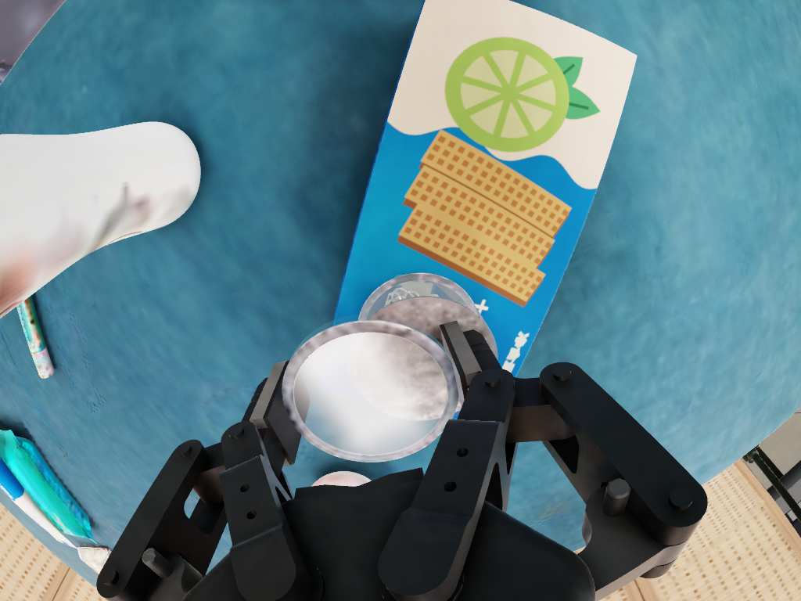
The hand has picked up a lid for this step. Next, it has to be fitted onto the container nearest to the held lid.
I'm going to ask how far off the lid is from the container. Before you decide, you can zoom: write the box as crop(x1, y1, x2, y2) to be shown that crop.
crop(180, 131, 650, 601)
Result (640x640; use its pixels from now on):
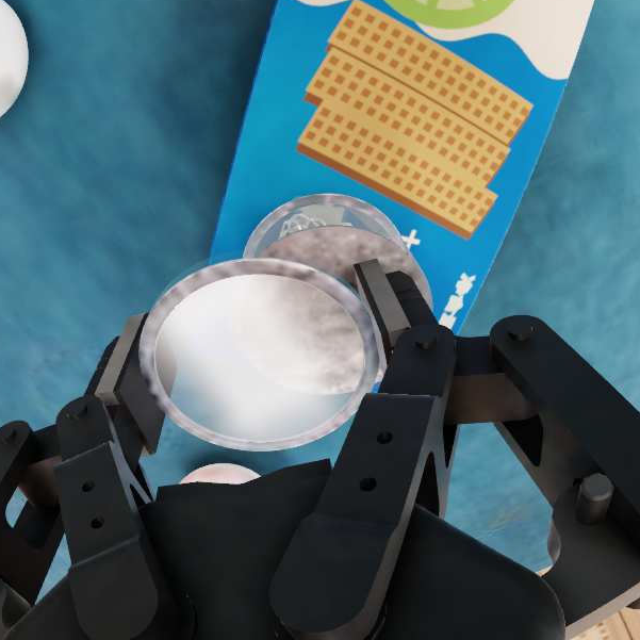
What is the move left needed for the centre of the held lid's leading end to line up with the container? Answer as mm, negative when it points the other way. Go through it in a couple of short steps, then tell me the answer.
Leading end at (259, 354), container at (331, 319)
Gap along the axis ≈ 15.4 mm
Pushed straight on, it lands at (262, 322)
Its miss has a component of 69.5 px left
Scale that way ≈ 3.54 px/mm
Offset = 69.5 / 3.54 = 19.6 mm
So: -19.6
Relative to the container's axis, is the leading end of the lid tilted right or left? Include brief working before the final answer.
Leading end at (259, 354)
10 mm back along its center line: (259, 378)
If it were straight, that would be at (257, 379)
The difference has a component of 2.2 px right
At about 4.12 px/mm, that's 2.2 / 4.12 = 0.5 mm
Its back end leans asin(0.5 / 10) = 3° that way, so its leading end points left
So: Left
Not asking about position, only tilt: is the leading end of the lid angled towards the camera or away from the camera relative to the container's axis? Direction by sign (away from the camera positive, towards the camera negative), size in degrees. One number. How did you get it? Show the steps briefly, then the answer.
Leading end at (259, 354)
10 mm back along its center line: (259, 378)
If it were straight, that would be at (257, 379)
The difference has a component of 0.3 px towards the camera
At about 3.16 px/mm, that's 0.3 / 3.16 = 0.1 mm
Its back end leans asin(0.1 / 10) = 1° that way, so its leading end points away from the camera
So: 1
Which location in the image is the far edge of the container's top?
(330, 396)
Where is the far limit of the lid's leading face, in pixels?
(266, 436)
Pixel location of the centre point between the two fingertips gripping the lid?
(259, 319)
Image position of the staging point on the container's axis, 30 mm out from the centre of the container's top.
(340, 387)
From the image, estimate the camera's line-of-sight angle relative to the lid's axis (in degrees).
36
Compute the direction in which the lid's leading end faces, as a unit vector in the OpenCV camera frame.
[-0.07, -0.38, 0.92]
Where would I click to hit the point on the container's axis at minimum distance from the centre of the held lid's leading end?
(335, 351)
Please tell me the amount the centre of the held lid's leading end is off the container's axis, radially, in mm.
19.7
